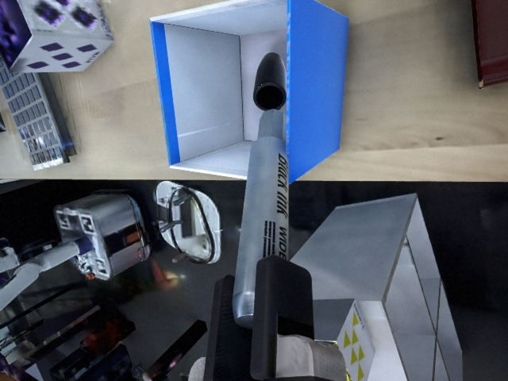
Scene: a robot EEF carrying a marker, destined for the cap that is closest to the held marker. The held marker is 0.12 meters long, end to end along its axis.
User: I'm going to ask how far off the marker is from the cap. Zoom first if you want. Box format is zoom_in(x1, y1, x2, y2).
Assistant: zoom_in(190, 50, 350, 210)
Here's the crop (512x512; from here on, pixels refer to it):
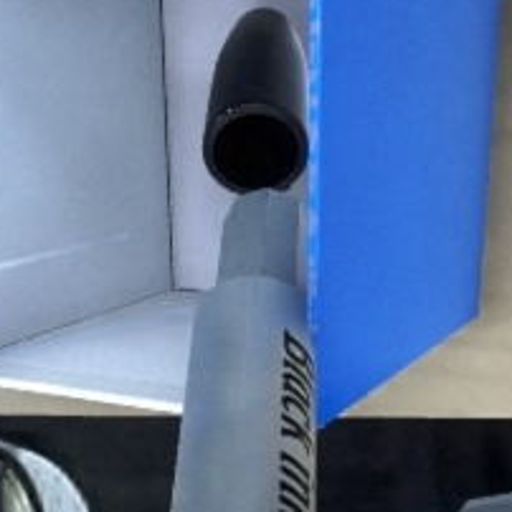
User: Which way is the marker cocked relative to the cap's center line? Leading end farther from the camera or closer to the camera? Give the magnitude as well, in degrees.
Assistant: 0°
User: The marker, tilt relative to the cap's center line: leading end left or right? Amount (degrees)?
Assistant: 0°
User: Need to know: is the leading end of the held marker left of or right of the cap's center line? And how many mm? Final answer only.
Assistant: 3 mm right
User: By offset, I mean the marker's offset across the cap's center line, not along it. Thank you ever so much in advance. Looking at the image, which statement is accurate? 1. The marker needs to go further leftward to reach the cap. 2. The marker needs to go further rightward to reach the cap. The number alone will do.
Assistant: 1
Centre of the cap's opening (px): [255, 152]
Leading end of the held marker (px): [266, 223]
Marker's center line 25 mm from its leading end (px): [260, 311]
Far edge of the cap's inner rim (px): [253, 189]
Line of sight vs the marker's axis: 37°
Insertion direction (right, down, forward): [0.08, -0.76, 0.64]
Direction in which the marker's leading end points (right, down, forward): [0.08, -0.76, 0.64]
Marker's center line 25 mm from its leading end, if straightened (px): [260, 311]
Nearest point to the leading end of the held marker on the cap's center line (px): [250, 220]
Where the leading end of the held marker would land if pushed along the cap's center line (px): [269, 156]
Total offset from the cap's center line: 3 mm
